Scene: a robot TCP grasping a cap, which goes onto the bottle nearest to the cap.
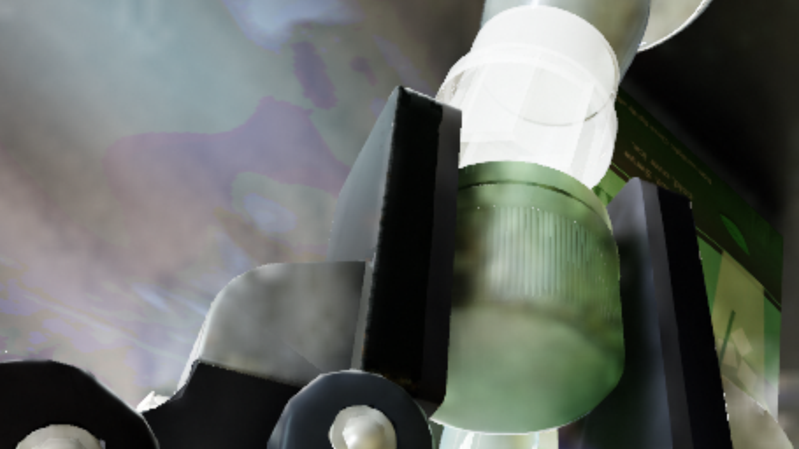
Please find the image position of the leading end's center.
(507, 235)

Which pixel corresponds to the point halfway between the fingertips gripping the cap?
(513, 192)

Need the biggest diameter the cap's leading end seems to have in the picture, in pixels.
209

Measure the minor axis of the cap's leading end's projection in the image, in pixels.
142

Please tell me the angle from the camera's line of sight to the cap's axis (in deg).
47

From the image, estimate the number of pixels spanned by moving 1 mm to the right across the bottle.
8.2

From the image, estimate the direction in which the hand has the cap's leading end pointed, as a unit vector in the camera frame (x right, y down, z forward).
[-0.03, -0.71, 0.70]

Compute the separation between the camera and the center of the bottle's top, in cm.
11.2 cm

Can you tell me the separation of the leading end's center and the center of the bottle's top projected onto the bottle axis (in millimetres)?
5.1

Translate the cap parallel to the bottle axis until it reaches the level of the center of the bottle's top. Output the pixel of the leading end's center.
(517, 206)

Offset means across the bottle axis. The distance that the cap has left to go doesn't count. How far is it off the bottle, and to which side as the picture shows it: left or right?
2.4 mm to the right

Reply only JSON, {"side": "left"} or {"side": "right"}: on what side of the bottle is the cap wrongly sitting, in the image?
{"side": "right"}

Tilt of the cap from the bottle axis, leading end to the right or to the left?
Left

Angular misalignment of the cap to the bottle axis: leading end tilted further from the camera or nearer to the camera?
Further

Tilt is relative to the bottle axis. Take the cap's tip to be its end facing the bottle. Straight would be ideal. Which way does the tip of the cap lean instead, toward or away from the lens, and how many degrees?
Away from the lens, 4°

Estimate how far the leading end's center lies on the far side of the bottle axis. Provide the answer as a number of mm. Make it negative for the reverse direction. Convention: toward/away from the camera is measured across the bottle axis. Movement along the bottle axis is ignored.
1.3

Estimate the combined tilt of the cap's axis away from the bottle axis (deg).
13

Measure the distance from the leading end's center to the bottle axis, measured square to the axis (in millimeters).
2.7
